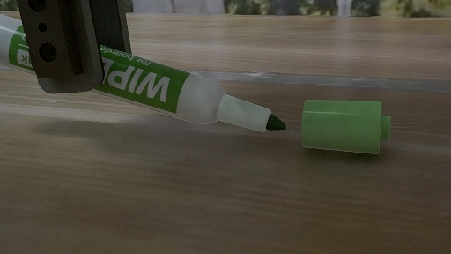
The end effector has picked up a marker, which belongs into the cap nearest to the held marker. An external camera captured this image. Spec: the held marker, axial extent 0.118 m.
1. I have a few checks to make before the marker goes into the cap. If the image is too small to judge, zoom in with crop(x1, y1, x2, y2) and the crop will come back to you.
crop(180, 70, 330, 220)
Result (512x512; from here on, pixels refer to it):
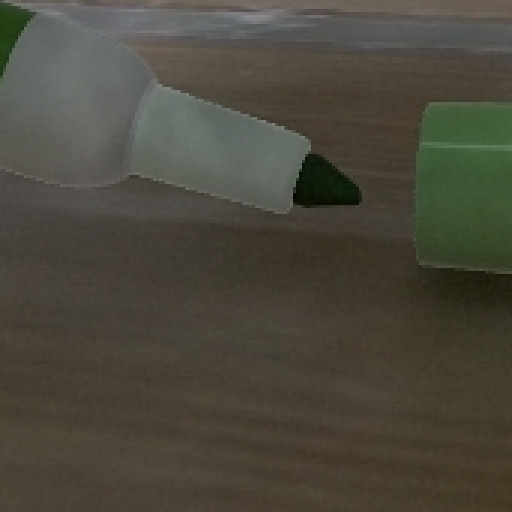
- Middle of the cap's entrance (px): (425, 184)
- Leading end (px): (363, 197)
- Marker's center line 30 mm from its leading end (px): (76, 110)
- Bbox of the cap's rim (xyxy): [415, 114, 434, 253]
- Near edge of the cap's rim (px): (416, 183)
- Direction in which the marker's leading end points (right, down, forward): [0.94, 0.29, -0.17]
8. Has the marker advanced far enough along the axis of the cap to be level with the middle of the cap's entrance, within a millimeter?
No
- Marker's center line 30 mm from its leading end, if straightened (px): (69, 181)
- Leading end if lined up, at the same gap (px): (363, 180)
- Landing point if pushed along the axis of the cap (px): (424, 201)
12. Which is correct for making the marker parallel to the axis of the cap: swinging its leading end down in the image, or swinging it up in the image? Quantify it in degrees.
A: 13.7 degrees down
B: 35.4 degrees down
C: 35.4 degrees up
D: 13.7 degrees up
D
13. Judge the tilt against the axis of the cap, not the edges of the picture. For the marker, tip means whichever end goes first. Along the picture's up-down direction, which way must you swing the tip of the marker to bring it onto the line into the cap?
Upward
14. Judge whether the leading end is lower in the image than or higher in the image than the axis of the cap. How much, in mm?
Lower, 1.7 mm
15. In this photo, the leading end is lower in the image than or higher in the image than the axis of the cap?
Lower
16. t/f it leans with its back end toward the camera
true
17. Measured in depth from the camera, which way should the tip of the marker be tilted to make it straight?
Toward the camera
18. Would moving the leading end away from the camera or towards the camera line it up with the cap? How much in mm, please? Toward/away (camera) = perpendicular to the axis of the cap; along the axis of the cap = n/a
Hard to tell from this view: probably between 8.0 mm towards and 3.0 mm away. A closer look or another angle would help.
